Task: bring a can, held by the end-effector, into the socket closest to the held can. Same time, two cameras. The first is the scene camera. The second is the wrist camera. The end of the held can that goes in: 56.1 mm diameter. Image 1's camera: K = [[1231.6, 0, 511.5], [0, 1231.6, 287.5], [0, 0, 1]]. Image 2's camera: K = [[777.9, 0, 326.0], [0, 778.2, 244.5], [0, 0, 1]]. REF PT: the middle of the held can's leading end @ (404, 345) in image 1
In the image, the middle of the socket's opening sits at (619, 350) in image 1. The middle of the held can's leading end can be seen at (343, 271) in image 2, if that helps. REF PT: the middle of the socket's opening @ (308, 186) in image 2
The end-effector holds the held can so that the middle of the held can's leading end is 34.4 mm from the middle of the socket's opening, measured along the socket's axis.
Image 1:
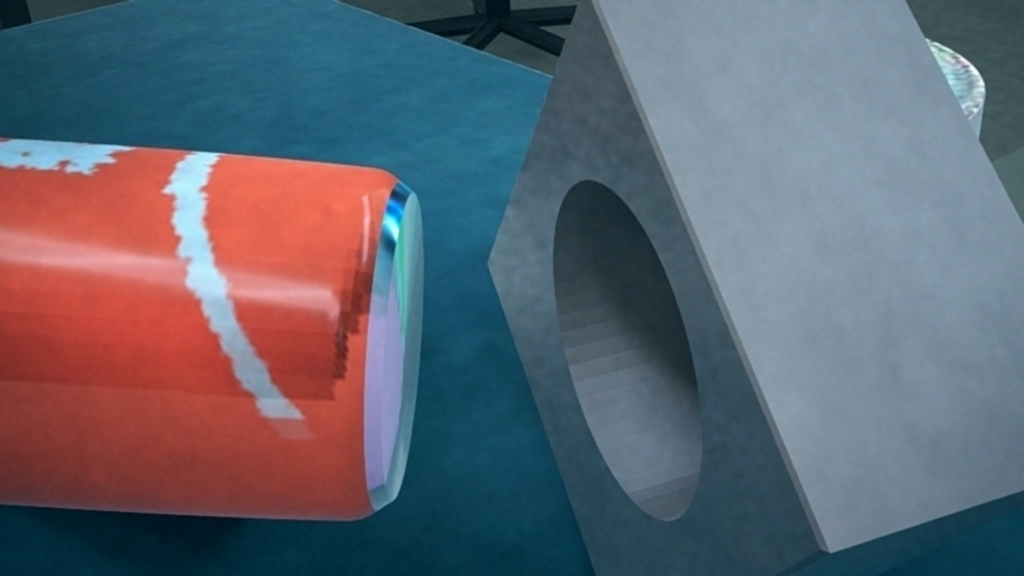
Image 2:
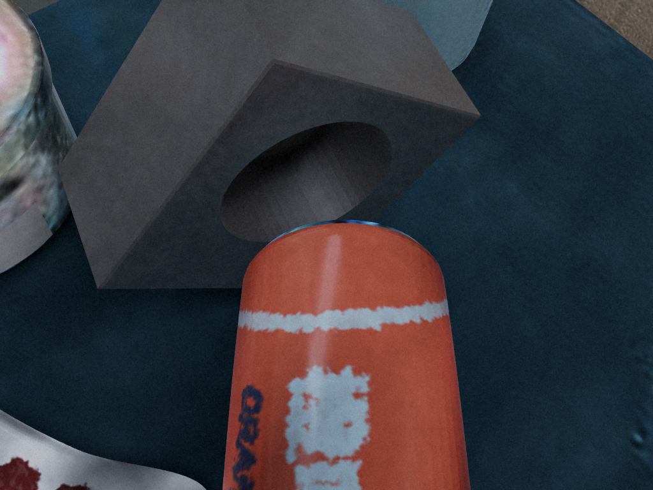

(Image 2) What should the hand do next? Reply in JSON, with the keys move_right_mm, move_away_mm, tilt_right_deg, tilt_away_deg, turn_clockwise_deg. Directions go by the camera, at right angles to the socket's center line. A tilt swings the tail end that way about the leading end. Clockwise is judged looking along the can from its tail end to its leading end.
{"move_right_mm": 2.2, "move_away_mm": 8.9, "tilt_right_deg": 21, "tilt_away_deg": 12, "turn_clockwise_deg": 0}
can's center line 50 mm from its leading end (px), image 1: (87, 325)
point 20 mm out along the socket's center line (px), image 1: (504, 380)
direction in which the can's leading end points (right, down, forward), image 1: [1.00, 0.06, -0.03]
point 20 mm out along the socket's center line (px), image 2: (335, 238)
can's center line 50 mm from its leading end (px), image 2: (345, 447)
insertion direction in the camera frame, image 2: [-0.40, -0.80, 0.44]
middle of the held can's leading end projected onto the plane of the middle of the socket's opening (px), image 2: (295, 175)
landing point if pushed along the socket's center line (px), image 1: (606, 296)
